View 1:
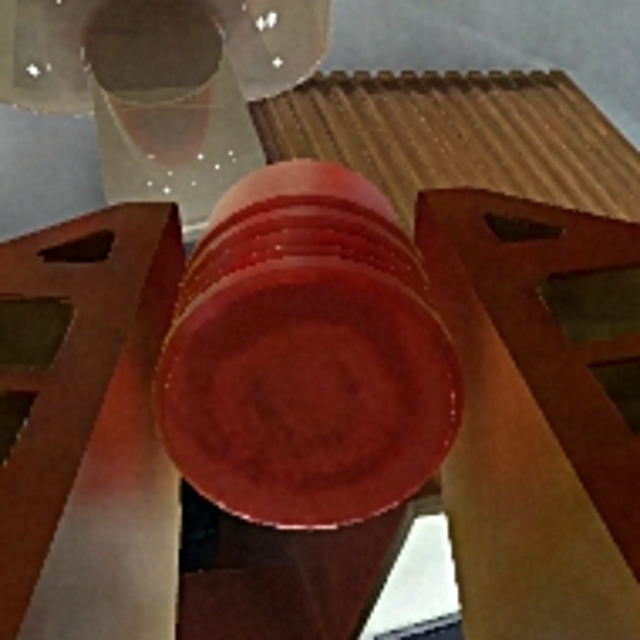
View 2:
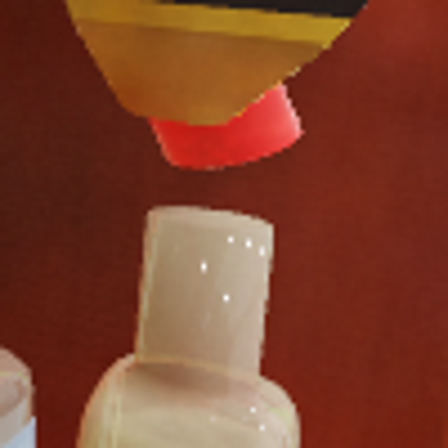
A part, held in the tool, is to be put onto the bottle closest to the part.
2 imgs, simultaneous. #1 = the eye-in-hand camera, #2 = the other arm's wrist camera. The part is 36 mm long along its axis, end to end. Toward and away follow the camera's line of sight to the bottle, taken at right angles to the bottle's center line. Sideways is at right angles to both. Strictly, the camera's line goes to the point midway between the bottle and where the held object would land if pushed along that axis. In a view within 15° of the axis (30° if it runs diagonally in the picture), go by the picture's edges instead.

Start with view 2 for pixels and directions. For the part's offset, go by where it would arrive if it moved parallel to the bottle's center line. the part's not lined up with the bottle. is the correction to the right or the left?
to the left

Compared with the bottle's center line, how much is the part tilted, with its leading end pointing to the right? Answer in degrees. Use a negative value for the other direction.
21

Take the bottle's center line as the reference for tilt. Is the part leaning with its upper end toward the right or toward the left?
Its upper end is leaning toward the left.

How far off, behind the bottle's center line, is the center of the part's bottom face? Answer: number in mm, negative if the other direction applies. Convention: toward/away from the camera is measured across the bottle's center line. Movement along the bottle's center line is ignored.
10.3

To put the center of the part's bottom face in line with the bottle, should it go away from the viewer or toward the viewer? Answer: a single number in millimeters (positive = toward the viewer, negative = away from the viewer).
10.3
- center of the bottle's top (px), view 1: x=185, y=178
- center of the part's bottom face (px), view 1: x=303, y=252
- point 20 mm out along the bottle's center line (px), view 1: x=214, y=295
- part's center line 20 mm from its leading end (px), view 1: x=305, y=325
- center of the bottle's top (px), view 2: x=208, y=219
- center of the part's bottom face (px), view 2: x=232, y=146
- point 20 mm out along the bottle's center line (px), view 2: x=218, y=115
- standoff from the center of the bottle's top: 12.8 mm
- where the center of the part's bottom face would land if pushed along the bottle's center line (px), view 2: x=226, y=210
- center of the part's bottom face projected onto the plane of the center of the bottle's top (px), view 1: x=277, y=183

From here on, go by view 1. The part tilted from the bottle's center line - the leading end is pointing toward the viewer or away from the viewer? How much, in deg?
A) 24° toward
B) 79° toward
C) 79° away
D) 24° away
D

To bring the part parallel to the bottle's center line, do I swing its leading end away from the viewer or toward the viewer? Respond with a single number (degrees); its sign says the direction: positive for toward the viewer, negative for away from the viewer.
24
